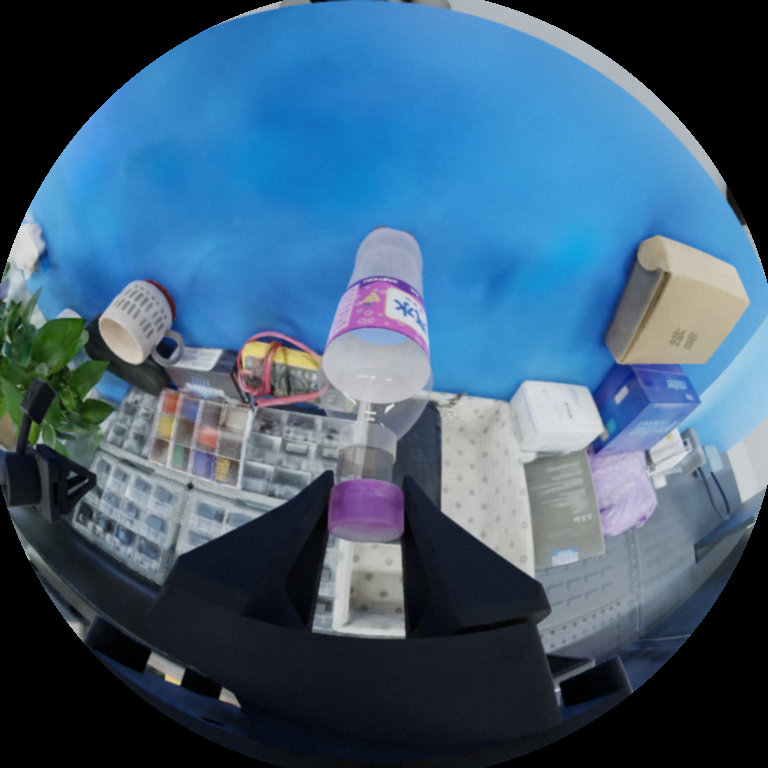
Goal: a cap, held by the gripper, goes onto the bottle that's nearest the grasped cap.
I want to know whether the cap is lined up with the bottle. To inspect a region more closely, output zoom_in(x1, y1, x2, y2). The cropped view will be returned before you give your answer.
zoom_in(310, 440, 430, 560)
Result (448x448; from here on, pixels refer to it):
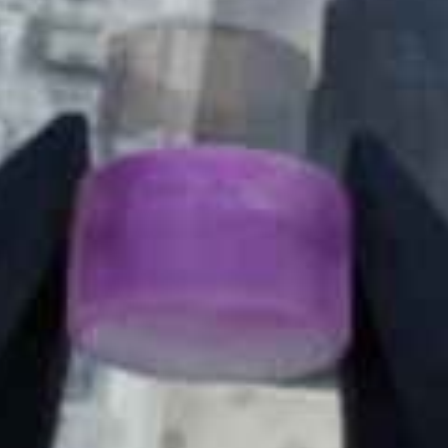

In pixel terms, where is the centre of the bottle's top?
(199, 163)

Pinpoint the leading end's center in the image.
(212, 207)

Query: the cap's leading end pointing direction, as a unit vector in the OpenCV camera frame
[0.00, -0.66, 0.75]

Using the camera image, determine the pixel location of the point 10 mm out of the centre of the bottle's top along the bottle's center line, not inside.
(190, 248)

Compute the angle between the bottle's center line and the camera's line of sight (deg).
72

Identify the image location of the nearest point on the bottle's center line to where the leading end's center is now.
(194, 206)

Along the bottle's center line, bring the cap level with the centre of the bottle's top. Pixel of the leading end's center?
(216, 164)

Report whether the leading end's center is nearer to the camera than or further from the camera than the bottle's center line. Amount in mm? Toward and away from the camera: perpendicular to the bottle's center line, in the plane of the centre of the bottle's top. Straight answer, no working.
0 mm

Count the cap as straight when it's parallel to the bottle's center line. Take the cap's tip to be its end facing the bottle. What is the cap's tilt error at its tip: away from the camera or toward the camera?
The tip is off by 10° away from the camera.

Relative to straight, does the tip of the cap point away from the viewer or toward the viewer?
away

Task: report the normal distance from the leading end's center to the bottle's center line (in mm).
2
